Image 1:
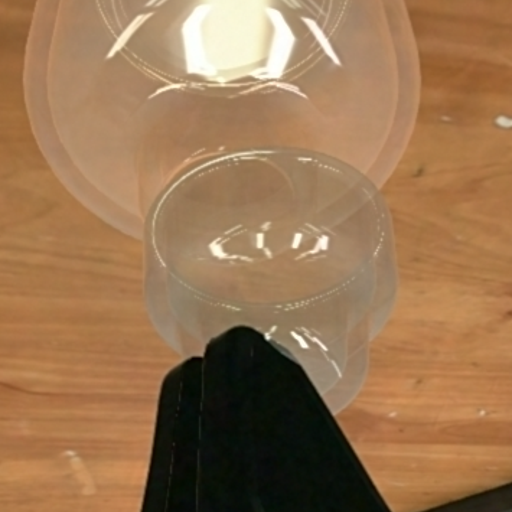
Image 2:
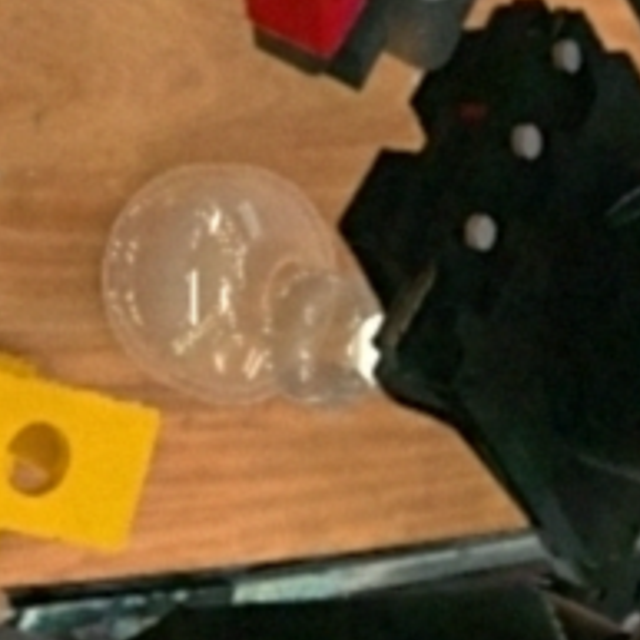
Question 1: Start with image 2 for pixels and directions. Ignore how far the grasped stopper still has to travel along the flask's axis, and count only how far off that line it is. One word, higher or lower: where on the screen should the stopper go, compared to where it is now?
higher

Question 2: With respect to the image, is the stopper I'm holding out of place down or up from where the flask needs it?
down

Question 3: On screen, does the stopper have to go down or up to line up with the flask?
Up

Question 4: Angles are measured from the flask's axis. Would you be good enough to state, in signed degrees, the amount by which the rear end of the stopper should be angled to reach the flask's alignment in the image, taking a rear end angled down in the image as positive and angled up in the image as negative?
+3°

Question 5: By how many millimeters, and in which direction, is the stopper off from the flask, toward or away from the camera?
3.3 mm toward the camera

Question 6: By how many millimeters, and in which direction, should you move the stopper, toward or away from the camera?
3.3 mm away from the camera
